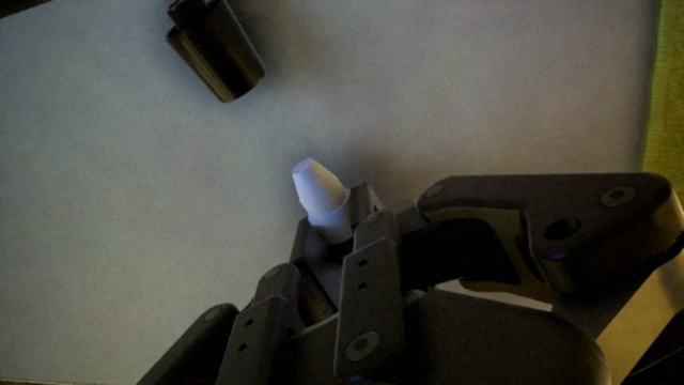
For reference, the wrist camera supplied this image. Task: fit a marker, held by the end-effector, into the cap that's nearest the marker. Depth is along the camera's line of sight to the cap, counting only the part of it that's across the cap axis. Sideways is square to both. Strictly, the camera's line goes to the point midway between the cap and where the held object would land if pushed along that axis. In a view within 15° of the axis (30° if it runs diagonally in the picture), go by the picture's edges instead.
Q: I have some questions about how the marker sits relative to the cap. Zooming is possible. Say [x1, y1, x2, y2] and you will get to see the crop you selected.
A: [140, 20, 420, 300]
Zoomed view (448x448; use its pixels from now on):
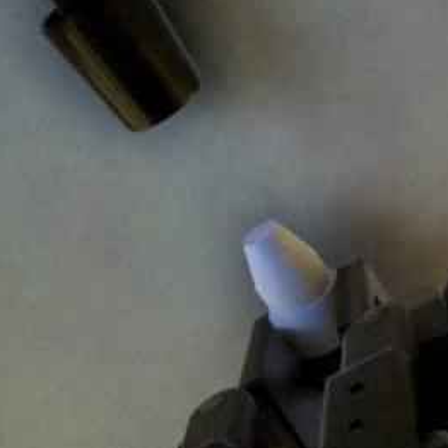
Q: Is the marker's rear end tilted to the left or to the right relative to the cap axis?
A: left
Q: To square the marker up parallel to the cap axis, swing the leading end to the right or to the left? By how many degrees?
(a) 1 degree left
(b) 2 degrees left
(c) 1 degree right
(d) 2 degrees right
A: b
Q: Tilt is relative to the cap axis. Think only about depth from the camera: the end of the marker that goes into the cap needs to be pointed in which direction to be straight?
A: Toward the camera
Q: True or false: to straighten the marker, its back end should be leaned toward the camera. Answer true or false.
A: false
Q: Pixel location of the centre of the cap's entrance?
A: (164, 104)
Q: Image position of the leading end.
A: (259, 233)
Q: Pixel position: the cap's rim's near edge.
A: (172, 113)
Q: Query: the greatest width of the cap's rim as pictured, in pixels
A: 80 px
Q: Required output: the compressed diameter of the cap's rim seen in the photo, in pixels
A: 23 px
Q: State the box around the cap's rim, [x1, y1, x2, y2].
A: [132, 79, 198, 129]
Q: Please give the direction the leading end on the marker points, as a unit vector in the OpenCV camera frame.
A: [-0.50, -0.75, -0.43]
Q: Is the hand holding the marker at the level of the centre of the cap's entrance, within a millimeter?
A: no
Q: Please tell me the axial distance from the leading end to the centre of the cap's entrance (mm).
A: 31 mm
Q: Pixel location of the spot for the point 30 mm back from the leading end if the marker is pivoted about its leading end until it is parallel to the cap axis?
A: (331, 331)
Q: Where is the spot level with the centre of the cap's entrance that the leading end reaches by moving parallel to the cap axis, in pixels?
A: (168, 108)
